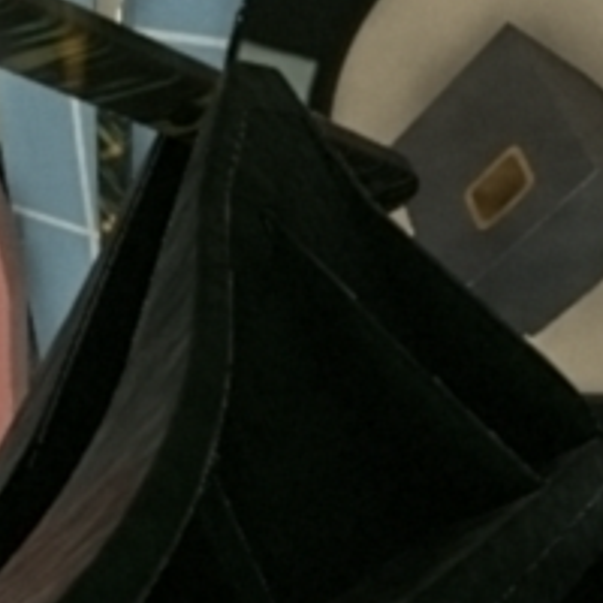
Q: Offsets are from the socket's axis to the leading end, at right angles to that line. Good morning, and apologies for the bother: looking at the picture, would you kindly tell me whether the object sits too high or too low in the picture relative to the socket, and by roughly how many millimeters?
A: Too low, by 8.5 mm
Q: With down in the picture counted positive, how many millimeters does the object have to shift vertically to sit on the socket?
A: -8.5 mm
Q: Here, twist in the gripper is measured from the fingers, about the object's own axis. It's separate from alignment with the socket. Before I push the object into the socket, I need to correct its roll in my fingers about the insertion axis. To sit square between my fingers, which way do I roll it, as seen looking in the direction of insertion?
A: Clockwise
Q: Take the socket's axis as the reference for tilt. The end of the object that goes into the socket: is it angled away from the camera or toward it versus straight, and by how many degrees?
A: Away from the camera, 12°
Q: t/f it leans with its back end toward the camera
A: true
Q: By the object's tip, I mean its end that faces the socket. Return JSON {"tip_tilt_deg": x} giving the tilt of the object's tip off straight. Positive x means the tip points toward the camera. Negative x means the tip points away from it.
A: {"tip_tilt_deg": -12}
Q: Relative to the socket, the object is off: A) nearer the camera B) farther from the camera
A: B
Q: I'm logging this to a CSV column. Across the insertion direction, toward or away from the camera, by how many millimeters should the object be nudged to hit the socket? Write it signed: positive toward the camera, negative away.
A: 2.7
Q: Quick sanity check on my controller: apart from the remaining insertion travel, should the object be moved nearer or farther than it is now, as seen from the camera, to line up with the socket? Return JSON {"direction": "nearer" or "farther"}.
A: {"direction": "nearer"}
